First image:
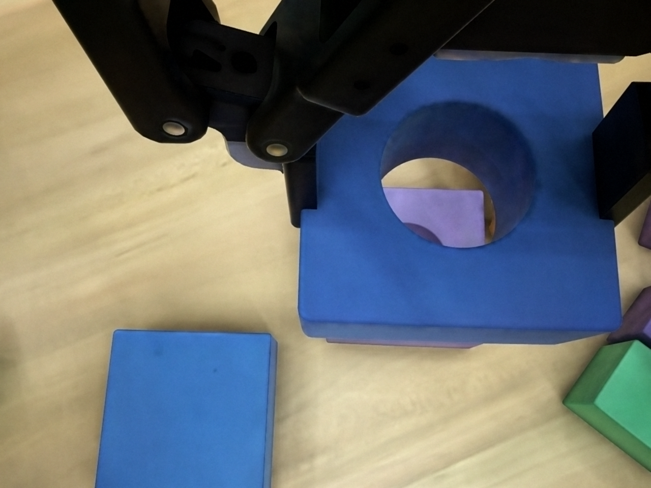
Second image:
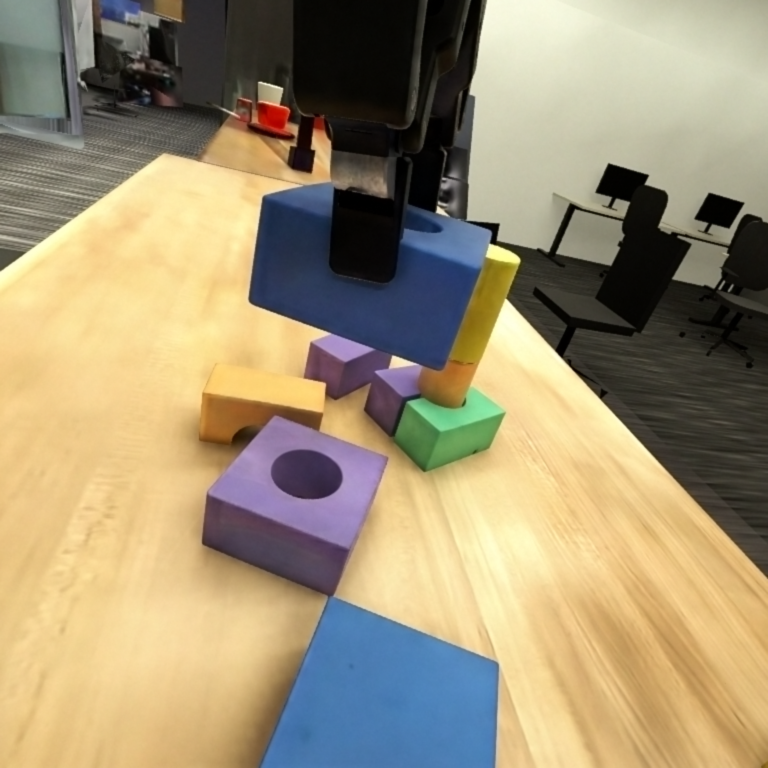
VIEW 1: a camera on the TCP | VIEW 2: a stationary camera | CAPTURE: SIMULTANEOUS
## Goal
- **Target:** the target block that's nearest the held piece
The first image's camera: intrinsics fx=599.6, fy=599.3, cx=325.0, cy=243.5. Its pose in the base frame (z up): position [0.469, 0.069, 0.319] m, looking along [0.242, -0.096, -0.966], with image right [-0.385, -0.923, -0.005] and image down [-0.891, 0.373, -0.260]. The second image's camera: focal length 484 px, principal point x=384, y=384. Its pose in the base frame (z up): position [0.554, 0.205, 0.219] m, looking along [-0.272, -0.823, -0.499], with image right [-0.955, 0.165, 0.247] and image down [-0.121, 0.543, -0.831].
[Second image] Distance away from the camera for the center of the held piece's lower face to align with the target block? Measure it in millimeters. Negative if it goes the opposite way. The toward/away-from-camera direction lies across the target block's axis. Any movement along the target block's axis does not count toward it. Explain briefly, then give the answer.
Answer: The second image: leading end at x=369, y=305, target block at x=307, y=472
The first image: leading end at x=430, y=217, target block at x=406, y=260
Let g be the gap along the axis, d the offset away from the second image's camera, and s the offset to the right in the second image
s ≈ 10.0 mm
In the second image it looks 72.0 mm out along the axis: 0.74 g + 0.67 d - 0.02 s = 72.0
In the first image it looks 0.0 mm across the axis (right is positive): 0.77 d + 0.64 s = 0.0
Solving: g = 105.1 mm, d = -8.3 mm
Final answer: 8.3
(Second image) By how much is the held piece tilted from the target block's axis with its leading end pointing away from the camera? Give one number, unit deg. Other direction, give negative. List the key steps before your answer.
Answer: If it were straight, the held piece would be seen about 68° from end-on
It's seen about 69° from end-on
Its rear end leans 69 - 68 = 1° away from the camera, so its leading end points toward the camera
Final answer: -1
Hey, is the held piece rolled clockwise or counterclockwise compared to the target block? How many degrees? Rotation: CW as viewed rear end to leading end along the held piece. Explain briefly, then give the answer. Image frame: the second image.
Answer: Across its leading end, its midline runs from x=286, y=277 to x=455, y=335
Matched to the target block, that would run from x=286, y=276 to x=455, y=335
So it's rolled about 0°
Final answer: 0 deg
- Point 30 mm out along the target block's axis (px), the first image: x=415, y=244
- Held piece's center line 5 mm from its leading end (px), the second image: x=372, y=294
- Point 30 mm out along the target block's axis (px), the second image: x=317, y=428
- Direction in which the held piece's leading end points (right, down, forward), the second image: [-0.25, 0.83, 0.49]
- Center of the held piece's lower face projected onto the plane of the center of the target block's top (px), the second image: x=323, y=486
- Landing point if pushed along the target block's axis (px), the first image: x=394, y=284
